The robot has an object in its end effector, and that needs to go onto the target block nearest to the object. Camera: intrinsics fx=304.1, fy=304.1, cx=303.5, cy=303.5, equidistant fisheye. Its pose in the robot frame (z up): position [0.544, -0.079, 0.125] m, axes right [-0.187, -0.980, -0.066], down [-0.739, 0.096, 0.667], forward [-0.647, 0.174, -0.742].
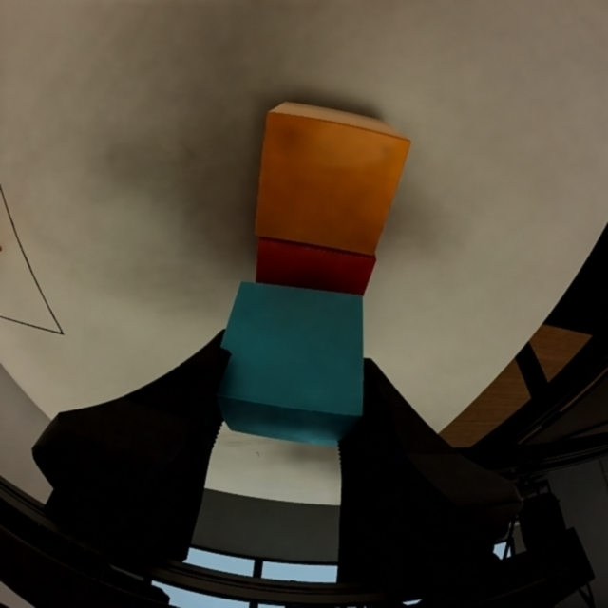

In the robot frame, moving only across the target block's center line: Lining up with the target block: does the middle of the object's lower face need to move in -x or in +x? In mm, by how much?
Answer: 8 mm +x

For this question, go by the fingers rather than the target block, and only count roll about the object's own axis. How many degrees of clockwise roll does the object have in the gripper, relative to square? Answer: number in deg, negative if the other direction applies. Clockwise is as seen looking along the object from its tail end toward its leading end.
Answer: -9

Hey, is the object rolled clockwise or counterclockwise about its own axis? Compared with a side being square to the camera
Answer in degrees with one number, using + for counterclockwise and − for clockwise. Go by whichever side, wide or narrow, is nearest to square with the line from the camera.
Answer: 2

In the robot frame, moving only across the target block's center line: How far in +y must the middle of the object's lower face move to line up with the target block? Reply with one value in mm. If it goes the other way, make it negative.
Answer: -5

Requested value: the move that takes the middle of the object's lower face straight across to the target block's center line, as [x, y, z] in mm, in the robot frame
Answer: [7.9, -5.1, 0.0]

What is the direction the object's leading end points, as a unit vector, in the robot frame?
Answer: [0.15, -0.07, -0.99]

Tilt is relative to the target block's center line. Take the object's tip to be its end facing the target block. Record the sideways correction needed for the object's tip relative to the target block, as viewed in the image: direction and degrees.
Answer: Left, 2°

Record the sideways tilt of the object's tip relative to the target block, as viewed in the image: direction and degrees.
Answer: Right, 2°

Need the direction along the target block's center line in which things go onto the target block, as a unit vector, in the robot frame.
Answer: [0.00, 0.00, -1.00]

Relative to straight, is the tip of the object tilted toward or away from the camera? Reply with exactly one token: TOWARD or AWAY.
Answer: TOWARD

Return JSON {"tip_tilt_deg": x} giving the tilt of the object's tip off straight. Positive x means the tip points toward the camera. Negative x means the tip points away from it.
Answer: {"tip_tilt_deg": 10}

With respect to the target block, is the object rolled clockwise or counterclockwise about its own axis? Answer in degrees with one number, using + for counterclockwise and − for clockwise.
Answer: 5

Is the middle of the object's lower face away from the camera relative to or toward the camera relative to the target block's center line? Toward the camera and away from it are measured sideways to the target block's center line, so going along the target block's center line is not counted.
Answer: Away

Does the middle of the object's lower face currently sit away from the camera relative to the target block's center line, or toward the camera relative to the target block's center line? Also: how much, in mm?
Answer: 9 mm away

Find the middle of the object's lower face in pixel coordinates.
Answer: (298, 322)

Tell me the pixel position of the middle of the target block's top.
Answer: (308, 295)

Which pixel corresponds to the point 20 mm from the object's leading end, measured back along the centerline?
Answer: (291, 370)

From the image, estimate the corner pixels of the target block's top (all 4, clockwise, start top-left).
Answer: (257, 238), (377, 259), (348, 339), (252, 324)

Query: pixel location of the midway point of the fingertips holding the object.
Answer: (291, 366)

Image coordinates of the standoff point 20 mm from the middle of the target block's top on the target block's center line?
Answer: (305, 335)

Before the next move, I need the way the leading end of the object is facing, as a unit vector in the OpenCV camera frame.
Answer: [0.11, -0.78, 0.62]

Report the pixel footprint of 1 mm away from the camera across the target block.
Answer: 2.1

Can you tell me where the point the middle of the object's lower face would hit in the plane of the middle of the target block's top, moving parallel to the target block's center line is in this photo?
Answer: (299, 311)

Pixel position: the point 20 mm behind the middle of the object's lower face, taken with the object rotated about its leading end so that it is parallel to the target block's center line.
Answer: (293, 366)
